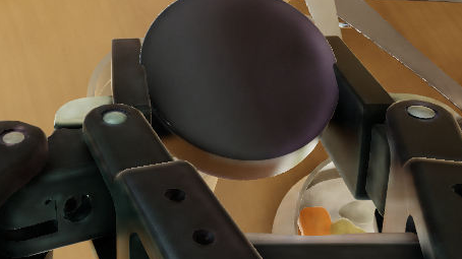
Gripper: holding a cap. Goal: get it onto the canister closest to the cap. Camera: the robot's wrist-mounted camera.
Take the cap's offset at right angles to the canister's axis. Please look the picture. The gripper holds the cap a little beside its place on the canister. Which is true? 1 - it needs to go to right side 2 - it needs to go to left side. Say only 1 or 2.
2
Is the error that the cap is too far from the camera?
No
